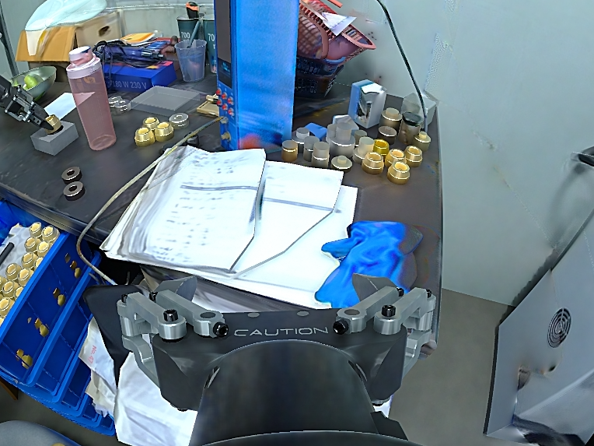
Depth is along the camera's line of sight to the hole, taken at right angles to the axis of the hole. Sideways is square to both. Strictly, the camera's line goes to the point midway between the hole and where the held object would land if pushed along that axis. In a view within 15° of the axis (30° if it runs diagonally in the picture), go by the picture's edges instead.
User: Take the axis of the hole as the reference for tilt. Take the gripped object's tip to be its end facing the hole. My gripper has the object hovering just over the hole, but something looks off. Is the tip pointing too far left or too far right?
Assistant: Too far right.
